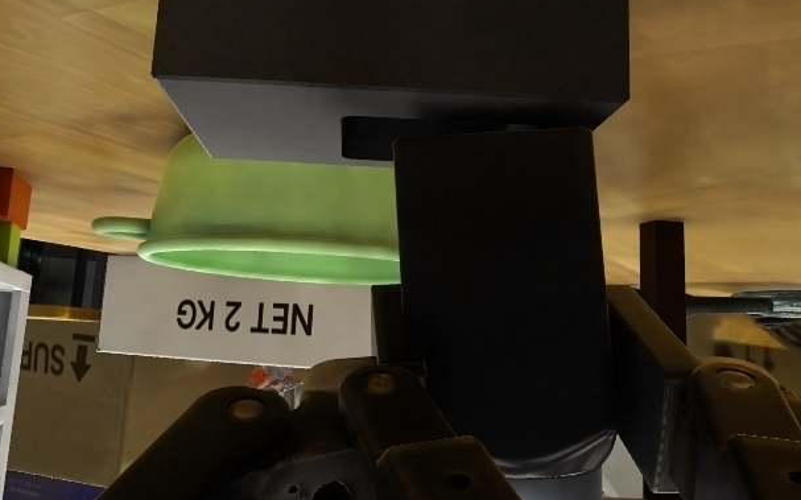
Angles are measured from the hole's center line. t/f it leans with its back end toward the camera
false

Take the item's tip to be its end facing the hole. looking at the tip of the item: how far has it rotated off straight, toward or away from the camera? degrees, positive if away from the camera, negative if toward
-4°

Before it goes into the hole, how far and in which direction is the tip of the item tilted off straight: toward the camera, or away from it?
4° toward the camera

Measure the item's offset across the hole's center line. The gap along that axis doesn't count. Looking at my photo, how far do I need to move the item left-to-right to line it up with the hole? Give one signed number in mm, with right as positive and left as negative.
-12.4 mm

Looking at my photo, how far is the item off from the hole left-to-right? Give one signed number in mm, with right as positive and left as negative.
+12.4 mm

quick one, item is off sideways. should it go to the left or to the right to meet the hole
to the left

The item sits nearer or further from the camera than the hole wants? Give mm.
Nearer, 14.2 mm.

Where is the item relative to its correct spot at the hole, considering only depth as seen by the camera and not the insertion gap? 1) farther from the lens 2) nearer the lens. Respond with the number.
2

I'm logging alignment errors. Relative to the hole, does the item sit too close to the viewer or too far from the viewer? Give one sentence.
It sits too close to the viewer.

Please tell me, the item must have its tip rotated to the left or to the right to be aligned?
To the right.

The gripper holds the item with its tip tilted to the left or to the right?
The tip is tilted to the left.
